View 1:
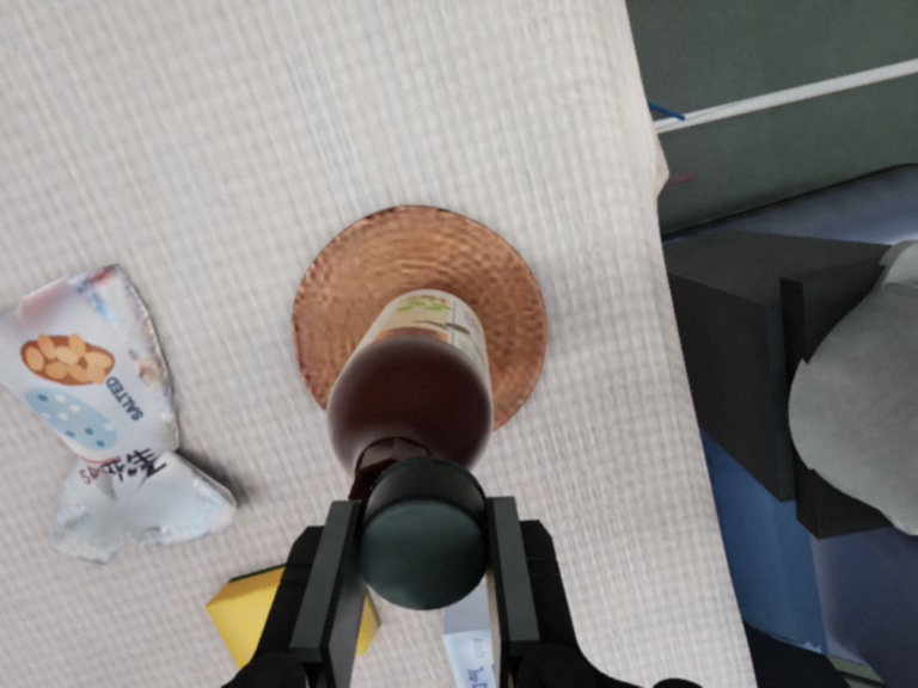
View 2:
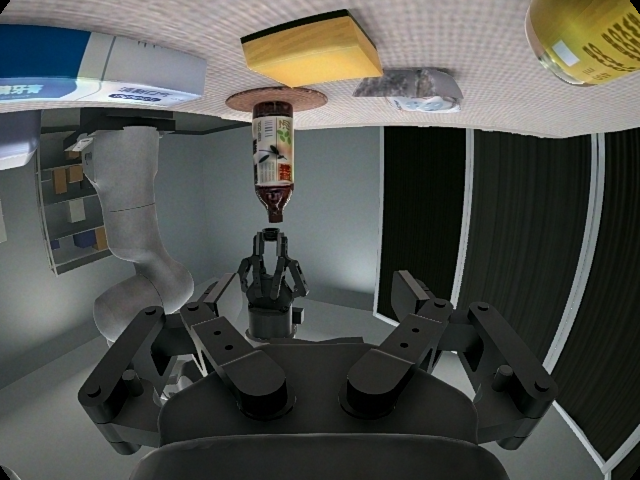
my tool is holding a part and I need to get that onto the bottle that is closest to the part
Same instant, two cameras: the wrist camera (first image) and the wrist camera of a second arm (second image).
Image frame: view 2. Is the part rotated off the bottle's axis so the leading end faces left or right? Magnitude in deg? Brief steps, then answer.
Leading end at (270, 229)
10 mm back along its center line: (271, 235)
If it were straight, that would be at (271, 235)
The difference has a component of 0.1 px left
At about 0.6 px/mm, that's 0.1 / 0.6 = 0.2 mm
Its tail end leans asin(0.2 / 10) = 1° that way, so its leading end points right
Answer: right, 1 deg
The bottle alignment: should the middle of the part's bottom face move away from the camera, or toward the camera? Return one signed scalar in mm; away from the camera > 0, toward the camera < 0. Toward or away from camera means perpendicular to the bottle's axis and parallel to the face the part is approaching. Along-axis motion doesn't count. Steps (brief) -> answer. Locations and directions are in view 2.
View 2: leading end at (270, 229), bottle at (275, 221)
View 1: leading end at (426, 510), bottle at (391, 497)
Let g be the gap along the axis, d the offset away from view 2's camera, and s the offset to the right in view 2
s ≈ -8.7 mm
In view 2 it looks 12.5 mm out along the axis: 0.98 g - 0.19 d = 12.5
In view 1 it looks 1.3 mm out along the axis: 0.52 g - 0.85 d - 0.06 s = 1.3
Solving: g = 14.3 mm, d = 7.8 mm
Answer: -7.8
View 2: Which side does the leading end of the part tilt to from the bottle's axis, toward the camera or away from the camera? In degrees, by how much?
away, 1 deg
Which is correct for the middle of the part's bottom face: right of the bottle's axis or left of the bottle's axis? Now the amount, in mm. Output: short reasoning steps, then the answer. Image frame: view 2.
Leading end at (270, 229), bottle at (275, 221)
Gap along the axis ≈ 14.3 mm
Pushed straight on, it lands at (270, 221)
Its miss has a component of 5.4 px left
Scale that way ≈ 0.62 px/mm
Offset = 5.4 / 0.62 = 8.7 mm
Answer: left, 8.7 mm
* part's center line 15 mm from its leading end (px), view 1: (423, 549)
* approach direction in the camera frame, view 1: [0.01, -0.25, 0.97]
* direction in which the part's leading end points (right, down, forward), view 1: [-0.01, -0.27, 0.96]
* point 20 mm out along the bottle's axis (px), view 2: (276, 233)
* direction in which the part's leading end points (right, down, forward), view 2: [0.00, -0.97, -0.25]
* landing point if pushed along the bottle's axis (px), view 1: (430, 481)
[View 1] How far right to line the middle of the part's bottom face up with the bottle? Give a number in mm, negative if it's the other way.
-9.6
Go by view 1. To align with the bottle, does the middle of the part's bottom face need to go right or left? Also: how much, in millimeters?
left, 9.6 mm
